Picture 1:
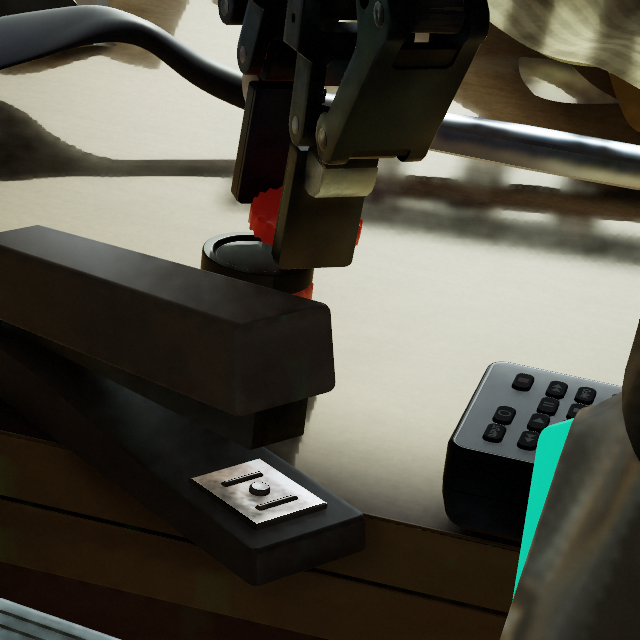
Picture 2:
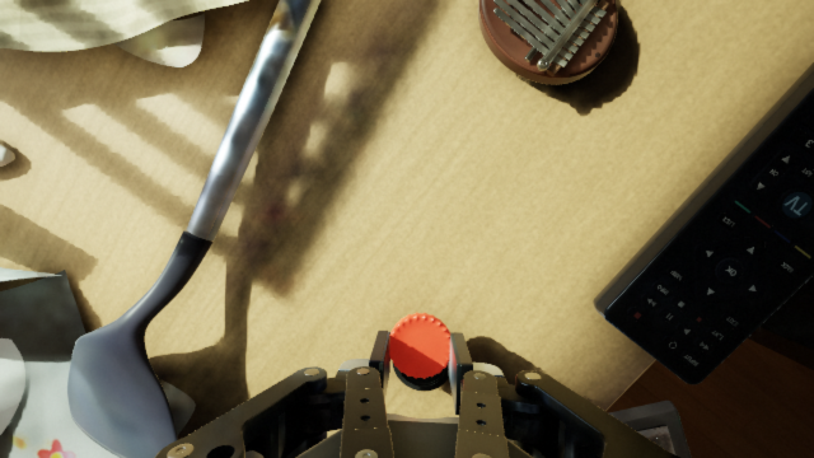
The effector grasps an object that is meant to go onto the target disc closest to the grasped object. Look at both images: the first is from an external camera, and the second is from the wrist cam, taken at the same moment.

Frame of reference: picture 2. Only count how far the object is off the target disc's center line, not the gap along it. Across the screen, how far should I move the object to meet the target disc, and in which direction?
3.2 mm to the right

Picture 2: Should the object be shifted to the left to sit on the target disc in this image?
No

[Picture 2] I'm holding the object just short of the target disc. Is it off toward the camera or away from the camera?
It's off toward the camera.

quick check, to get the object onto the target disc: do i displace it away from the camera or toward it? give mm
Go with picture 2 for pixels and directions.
away from the camera, 12.7 mm

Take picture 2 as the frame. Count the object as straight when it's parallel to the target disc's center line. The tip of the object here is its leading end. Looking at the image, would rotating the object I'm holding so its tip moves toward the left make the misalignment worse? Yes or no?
Yes

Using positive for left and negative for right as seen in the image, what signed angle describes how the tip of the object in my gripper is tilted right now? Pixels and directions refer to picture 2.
7°
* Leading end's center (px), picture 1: [303, 231]
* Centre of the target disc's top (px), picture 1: [258, 252]
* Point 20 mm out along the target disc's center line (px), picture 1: [266, 186]
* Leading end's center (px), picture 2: [420, 342]
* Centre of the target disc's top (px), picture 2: [421, 362]
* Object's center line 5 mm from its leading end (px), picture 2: [420, 346]
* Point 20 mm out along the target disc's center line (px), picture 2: [417, 381]
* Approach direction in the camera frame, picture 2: [0.15, -0.09, 0.99]
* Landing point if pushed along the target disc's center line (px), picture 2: [421, 338]
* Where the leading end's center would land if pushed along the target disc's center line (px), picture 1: [301, 250]

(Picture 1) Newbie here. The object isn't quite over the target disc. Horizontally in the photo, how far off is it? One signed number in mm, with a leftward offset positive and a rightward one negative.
-11.9 mm

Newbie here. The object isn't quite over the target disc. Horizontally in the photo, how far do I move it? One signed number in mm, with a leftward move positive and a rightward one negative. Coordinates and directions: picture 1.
+11.9 mm
